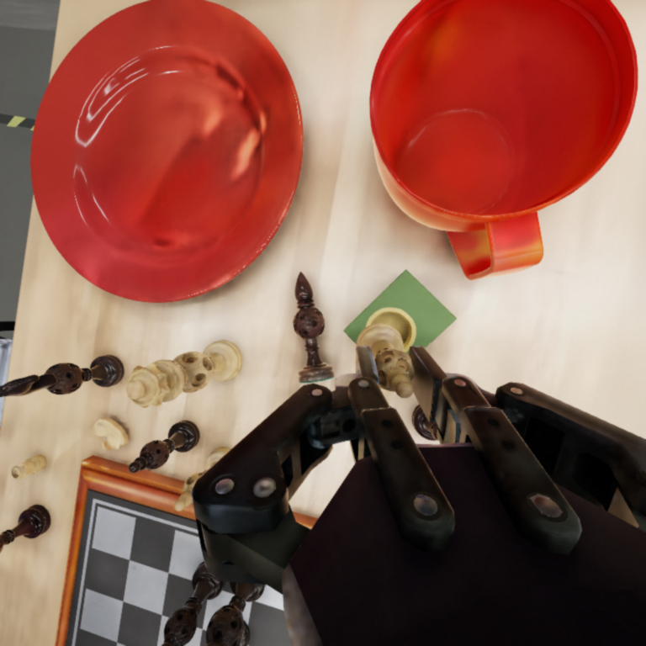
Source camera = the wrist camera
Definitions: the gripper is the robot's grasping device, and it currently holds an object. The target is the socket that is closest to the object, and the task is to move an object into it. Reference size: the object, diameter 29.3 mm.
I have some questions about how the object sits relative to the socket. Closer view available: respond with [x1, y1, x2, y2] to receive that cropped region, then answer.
[320, 300, 460, 440]
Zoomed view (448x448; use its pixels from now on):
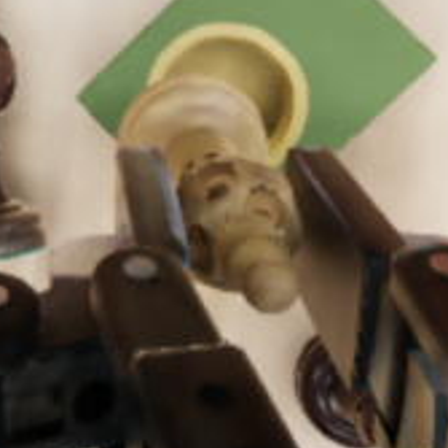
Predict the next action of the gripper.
Swing the object's back end 8 degrees to the left and 13 degrees toward the top of the picture, pivoting on its leading end. Shift the object 9.0 mm to the right and 6.8 mm toward the top of the picture. Then slide it straight in.
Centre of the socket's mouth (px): (225, 102)
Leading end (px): (188, 142)
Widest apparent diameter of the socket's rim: 137 px
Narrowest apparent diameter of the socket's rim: 132 px
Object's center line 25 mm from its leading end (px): (213, 188)
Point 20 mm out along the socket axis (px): (231, 106)
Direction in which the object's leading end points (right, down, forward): [0.01, -0.25, 0.97]
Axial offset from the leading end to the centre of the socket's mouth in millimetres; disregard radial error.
Can't tell exactly from nearly end-on: probably 11 to 35 mm. A side view would help.
